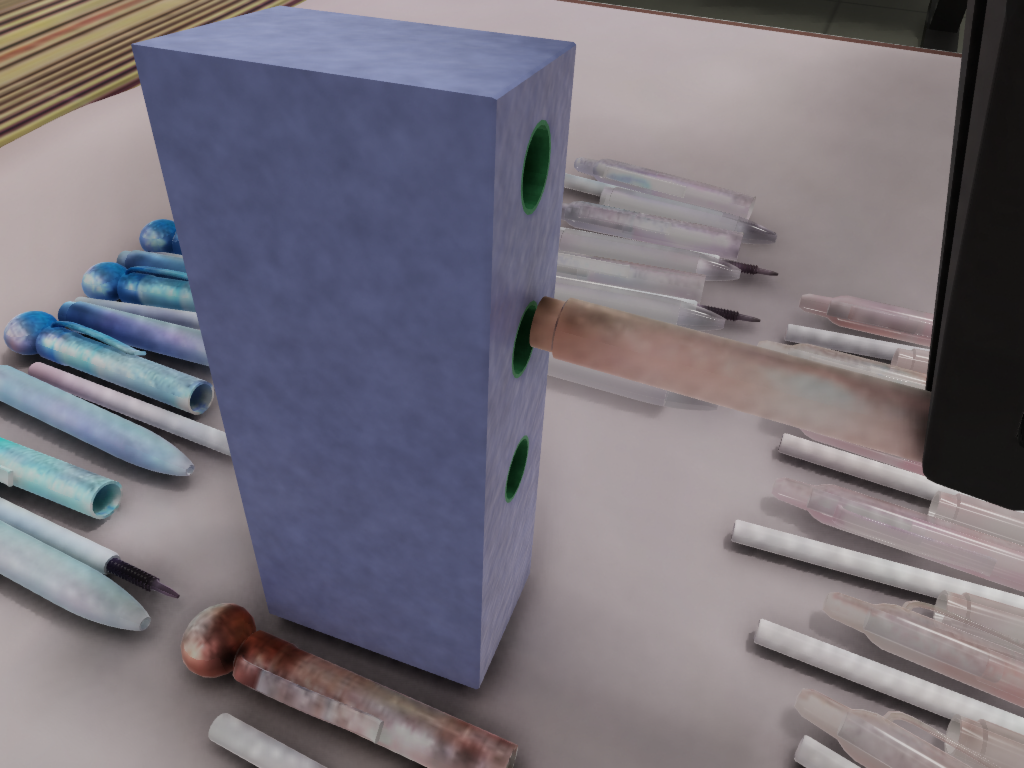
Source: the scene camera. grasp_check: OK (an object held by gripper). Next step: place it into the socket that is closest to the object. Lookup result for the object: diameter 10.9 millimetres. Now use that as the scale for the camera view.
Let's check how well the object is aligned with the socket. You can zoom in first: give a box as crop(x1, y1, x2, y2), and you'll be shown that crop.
crop(450, 150, 780, 480)
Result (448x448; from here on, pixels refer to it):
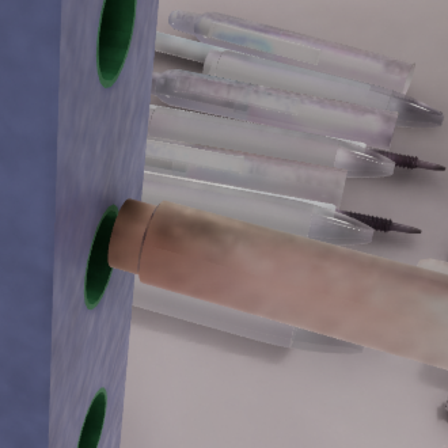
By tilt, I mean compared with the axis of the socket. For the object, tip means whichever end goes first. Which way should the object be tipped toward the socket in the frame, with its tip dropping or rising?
dropping
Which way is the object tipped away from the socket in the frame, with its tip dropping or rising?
rising
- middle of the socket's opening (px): (102, 257)
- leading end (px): (120, 233)
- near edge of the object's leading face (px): (112, 230)
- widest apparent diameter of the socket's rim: 96 px
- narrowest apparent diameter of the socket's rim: 24 px
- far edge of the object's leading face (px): (128, 235)
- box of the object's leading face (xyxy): [107, 198, 132, 266]
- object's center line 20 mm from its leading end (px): (271, 274)
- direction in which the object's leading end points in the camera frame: [-0.93, -0.28, 0.25]
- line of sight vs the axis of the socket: 76 deg
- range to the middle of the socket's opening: 13.1 cm
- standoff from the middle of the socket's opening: 2 mm
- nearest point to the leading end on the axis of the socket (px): (115, 260)
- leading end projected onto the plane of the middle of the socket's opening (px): (107, 230)
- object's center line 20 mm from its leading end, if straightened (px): (273, 267)
